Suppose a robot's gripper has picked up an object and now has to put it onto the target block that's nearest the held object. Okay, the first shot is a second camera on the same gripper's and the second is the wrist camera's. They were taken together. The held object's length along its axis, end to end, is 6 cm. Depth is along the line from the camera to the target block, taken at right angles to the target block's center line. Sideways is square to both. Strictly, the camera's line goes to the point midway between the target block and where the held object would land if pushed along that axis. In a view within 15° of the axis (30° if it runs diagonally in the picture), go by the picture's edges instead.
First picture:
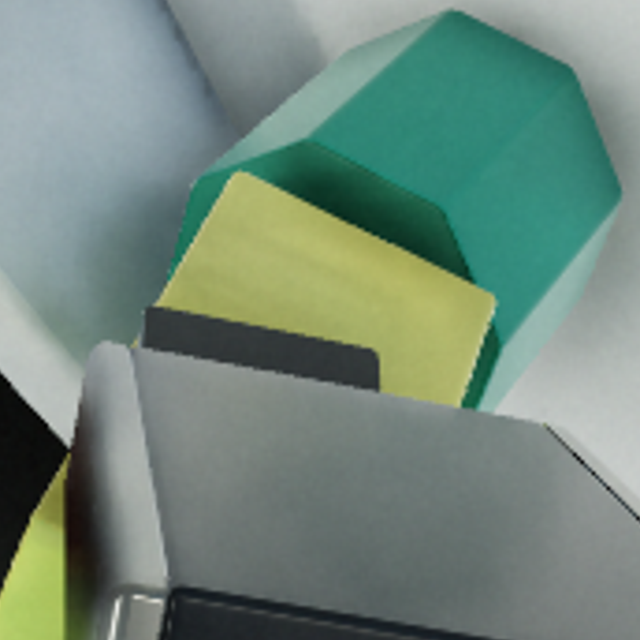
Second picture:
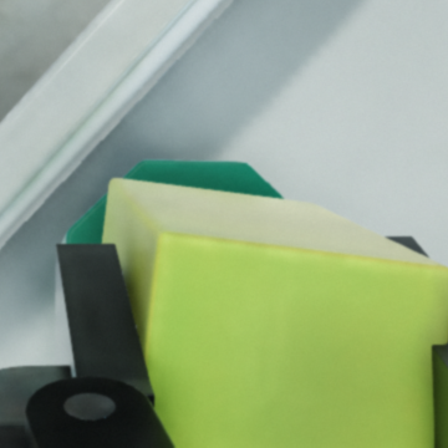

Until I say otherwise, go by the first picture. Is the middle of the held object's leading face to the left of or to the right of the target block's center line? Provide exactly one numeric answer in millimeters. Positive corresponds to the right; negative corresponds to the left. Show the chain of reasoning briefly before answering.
Leading end at (314, 342), target block at (329, 322)
Gap along the axis ≈ 4.4 mm
Pushed straight on, it lands at (332, 323)
Its miss has a component of 2.7 px to the right
Scale that way ≈ 9.63 px/mm
Offset = 2.7 / 9.63 = 0.3 mm
Answer: 0.3

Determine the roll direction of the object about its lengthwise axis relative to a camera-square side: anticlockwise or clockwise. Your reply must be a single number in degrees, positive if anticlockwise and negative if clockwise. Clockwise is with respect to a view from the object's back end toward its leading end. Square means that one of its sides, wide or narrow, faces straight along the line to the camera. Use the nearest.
-1

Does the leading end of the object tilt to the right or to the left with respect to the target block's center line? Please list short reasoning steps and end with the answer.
Leading end at (314, 342)
10 mm back along its center line: (290, 393)
If it were straight, that would be at (272, 387)
The difference has a component of 17.8 px to the right
At about 10.1 px/mm, that's 17.8 / 10.1 = 1.8 mm
Its back end leans asin(1.8 / 10) = 10° that way, so its leading end points to the left
Answer: left
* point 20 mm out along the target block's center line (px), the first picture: (244, 413)
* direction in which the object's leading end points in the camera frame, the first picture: [0.24, -0.57, 0.78]
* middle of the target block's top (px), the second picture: (196, 290)
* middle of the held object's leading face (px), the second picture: (201, 291)
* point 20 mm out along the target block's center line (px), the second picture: (215, 285)
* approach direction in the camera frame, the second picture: [0.02, 0.25, 0.97]
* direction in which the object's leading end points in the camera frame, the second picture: [0.00, 0.06, 1.00]
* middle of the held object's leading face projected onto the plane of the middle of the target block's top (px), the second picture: (197, 292)

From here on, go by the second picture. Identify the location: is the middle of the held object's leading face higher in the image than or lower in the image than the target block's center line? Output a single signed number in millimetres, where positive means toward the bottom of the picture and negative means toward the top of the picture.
0.3
